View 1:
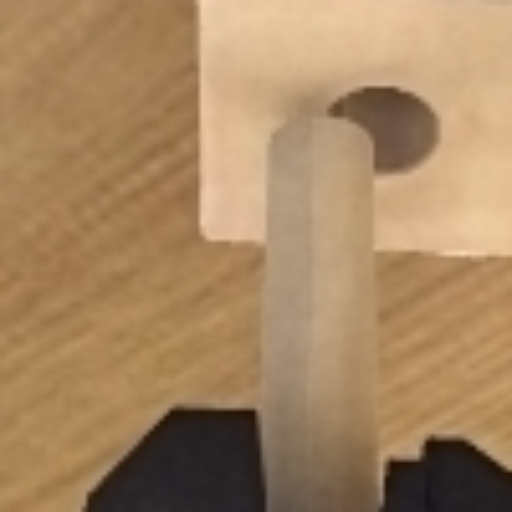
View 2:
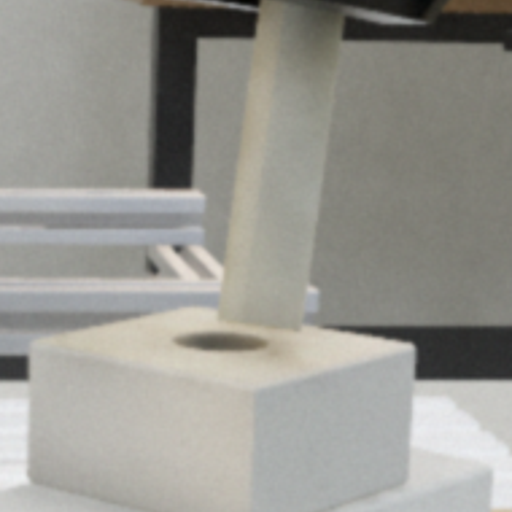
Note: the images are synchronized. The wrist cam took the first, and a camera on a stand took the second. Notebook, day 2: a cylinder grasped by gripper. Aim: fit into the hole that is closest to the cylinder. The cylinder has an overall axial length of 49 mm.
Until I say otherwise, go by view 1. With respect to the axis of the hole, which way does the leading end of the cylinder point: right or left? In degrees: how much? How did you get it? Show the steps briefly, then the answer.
Leading end at (320, 146)
30 mm back along its center line: (318, 482)
If it were straight, that would be at (303, 434)
The difference has a component of 16.4 px right
At about 13.91 px/mm, that's 16.4 / 13.91 = 1.2 mm
Its back end leans asin(1.2 / 30) = 2° that way, so its leading end points left
Answer: Left, 2°

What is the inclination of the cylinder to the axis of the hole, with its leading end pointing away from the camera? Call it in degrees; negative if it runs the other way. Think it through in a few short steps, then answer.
If it were straight, the cylinder would be seen about 42° from end-on
It's seen about 55° from end-on
Its back end leans 55 - 42 = 13° away from the camera, so its leading end points toward the camera
Answer: -13
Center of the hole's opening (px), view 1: (380, 133)
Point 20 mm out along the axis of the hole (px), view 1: (376, 310)
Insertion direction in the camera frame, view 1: [0.03, -0.71, 0.71]
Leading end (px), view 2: (258, 326)
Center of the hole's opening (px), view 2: (221, 340)
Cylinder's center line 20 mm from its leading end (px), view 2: (285, 132)
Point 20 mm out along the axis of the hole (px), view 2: (228, 149)
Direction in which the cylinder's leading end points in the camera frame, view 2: [-0.13, 0.99, 0.03]
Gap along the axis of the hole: 2.4 mm
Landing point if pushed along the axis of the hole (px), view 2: (257, 348)
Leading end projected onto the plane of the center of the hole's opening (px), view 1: (321, 127)

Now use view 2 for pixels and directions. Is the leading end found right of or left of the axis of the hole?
Right

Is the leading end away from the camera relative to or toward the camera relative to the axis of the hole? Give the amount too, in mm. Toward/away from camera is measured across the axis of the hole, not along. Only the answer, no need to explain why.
Toward, 3.2 mm

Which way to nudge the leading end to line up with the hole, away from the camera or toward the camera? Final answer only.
Away
